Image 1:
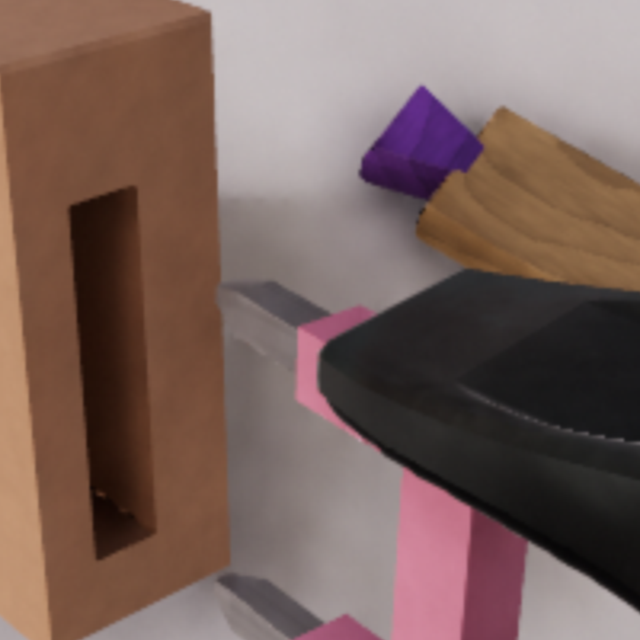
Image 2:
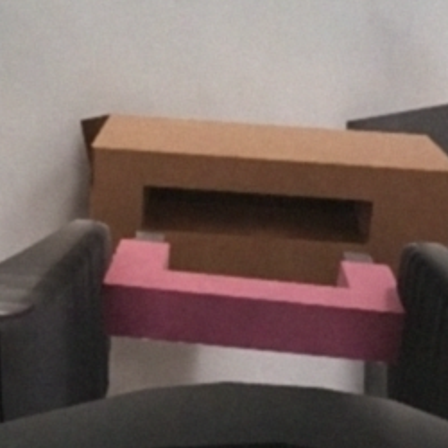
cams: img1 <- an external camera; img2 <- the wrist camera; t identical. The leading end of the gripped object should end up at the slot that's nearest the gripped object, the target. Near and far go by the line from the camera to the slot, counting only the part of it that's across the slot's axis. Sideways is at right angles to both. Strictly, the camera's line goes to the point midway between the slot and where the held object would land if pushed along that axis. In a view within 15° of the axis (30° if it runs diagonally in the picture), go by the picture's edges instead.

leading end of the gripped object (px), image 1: [222, 443]
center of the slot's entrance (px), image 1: [115, 380]
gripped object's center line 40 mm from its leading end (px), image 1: [491, 627]
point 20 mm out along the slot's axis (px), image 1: [228, 451]
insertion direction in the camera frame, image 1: [-0.67, -0.34, 0.66]
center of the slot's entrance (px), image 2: [256, 215]
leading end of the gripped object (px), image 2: [251, 248]
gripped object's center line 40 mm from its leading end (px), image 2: [254, 324]
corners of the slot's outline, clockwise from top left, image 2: [143, 185], [373, 201], [368, 244], [141, 229]
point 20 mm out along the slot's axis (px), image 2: [260, 244]
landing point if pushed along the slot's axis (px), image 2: [248, 223]
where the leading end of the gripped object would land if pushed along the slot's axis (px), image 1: [129, 386]

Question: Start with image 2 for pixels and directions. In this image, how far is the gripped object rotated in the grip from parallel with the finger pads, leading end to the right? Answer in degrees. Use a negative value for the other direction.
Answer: -1

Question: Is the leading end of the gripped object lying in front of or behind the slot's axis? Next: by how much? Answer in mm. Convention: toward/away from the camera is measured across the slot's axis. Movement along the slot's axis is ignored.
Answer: behind, 2 mm

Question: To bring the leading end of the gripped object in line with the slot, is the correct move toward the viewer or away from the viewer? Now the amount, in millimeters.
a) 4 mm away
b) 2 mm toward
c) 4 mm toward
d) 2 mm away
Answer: b

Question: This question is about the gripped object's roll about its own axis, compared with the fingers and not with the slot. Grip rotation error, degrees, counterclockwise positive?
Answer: -3°

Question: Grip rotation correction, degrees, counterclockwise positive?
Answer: +3°

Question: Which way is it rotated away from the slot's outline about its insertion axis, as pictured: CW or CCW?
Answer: CW

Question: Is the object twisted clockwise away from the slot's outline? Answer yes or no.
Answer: Yes

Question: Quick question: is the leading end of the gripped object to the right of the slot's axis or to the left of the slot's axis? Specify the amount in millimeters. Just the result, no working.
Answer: left, 2 mm

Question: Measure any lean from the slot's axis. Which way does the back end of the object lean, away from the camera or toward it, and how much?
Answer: Toward the camera, 2 degrees.

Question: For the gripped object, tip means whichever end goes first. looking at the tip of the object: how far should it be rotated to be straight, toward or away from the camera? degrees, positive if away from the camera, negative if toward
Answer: -2°

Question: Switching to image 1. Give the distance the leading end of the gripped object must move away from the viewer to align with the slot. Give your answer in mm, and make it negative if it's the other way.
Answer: -2

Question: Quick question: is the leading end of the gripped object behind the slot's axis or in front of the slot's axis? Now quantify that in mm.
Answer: behind, 2 mm
